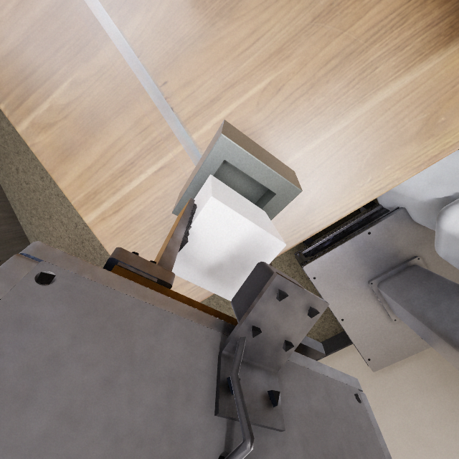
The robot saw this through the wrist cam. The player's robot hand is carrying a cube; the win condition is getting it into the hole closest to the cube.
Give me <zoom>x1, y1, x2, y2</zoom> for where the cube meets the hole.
<zoom>130, 110, 350, 330</zoom>
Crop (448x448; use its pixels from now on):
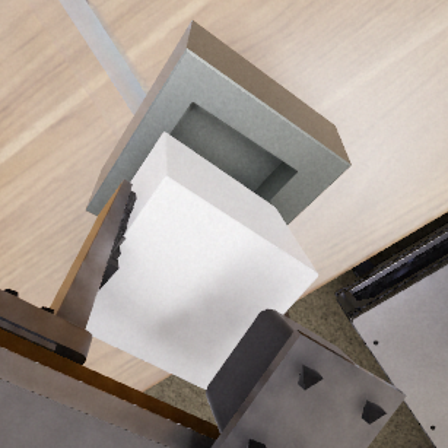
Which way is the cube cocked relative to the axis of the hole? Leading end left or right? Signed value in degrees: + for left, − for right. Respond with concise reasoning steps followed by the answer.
Leading end at (183, 225)
50 mm back along its center line: (189, 277)
If it were straight, that would be at (174, 303)
The difference has a component of 13.4 px right
At about 2.55 px/mm, that's 13.4 / 2.55 = 5.3 mm
Its tail end leans asin(5.3 / 50) = 6° that way, so its leading end points left
=> 6
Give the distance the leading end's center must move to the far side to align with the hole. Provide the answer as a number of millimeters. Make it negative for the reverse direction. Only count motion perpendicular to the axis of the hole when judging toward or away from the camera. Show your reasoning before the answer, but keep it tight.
Leading end at (183, 225), hole at (210, 183)
Gap along the axis ≈ 31.6 mm
Pushed straight in, it lands at (187, 188)
Its miss has a component of 6.1 px to the far side
Scale that way ≈ 1.55 px/mm
Offset = 6.1 / 1.55 = 3.9 mm
=> -3.9
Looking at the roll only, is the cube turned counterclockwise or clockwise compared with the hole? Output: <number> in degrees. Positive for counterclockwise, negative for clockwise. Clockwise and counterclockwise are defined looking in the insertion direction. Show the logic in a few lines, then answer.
Across its leading end, its midline runs from (125, 189) to (235, 257)
Matched to the hole, that would run from (124, 191) to (237, 255)
So it's rolled about 2° clockwise
=> -2
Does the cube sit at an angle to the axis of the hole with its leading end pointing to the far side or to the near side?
Far side
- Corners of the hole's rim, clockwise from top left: (192, 101), (298, 171), (224, 247), (127, 195)
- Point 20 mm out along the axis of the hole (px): (209, 206)
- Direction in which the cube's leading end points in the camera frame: [-0.09, -0.44, 0.89]
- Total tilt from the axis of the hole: 17°
